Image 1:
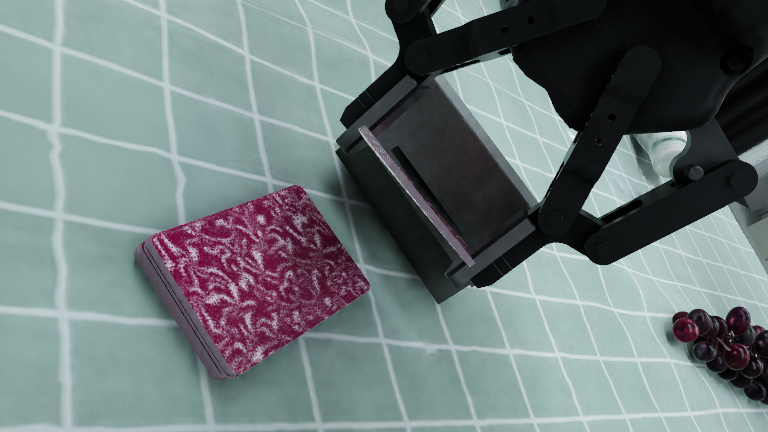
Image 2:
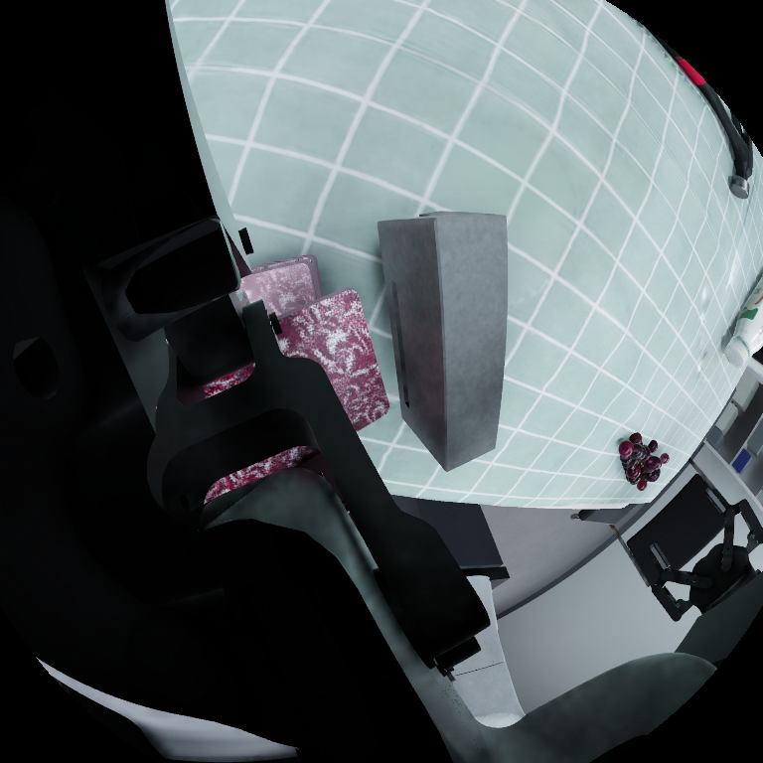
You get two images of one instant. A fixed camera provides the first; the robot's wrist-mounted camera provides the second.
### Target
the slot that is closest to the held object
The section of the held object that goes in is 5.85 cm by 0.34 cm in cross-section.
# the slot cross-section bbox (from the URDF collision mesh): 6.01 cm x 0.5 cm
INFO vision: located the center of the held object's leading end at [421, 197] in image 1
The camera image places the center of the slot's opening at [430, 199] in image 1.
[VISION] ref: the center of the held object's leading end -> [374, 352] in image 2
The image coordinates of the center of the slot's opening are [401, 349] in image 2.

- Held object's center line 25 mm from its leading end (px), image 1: [420, 196]
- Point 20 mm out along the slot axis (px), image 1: [418, 203]
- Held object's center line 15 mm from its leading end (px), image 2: [343, 369]
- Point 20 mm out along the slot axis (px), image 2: [357, 362]
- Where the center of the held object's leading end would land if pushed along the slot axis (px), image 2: [401, 344]
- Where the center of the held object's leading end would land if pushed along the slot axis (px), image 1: [428, 194]
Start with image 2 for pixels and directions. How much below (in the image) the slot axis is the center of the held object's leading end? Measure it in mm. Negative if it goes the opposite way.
-1.9
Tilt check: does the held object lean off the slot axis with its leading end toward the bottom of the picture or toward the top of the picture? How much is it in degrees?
11° up
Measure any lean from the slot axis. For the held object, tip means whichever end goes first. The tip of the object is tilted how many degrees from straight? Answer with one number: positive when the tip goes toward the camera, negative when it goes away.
-12°
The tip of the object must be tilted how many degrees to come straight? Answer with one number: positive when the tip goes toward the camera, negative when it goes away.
+12°
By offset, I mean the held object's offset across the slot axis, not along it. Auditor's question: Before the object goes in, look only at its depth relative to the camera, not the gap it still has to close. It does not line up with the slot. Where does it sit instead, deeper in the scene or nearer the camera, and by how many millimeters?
Nearer the camera, 1.5 mm
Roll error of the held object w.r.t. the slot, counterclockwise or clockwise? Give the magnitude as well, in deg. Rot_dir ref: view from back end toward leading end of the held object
4° counterclockwise
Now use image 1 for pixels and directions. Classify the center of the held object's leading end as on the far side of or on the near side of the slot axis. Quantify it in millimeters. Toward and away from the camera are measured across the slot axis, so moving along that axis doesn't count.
0.3 mm to the far side
